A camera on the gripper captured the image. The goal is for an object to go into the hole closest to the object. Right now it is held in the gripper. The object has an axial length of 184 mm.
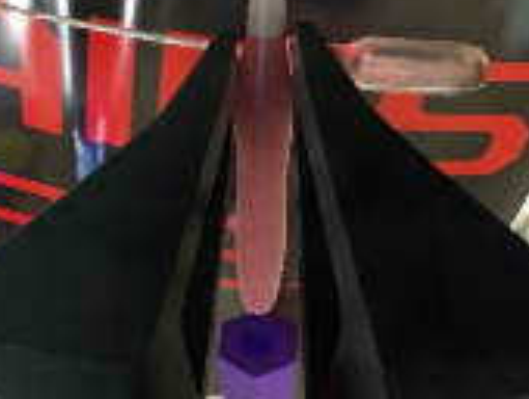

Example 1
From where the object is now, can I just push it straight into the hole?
No. Swing the object's tail end 4.6° away from the camera, pivoting on its leading end. Move the object 3.6 mm away from the camera. Then push it straight in.
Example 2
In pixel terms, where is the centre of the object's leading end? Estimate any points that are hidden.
(258, 310)
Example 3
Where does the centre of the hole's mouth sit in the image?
(259, 342)
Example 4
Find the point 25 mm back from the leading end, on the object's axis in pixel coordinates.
(259, 272)
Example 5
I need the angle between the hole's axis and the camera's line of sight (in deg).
26.9
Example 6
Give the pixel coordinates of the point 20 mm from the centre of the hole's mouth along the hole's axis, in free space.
(258, 314)
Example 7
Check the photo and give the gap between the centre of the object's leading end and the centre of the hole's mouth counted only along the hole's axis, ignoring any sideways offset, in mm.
28.8
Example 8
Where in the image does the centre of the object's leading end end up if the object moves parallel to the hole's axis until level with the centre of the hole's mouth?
(258, 351)
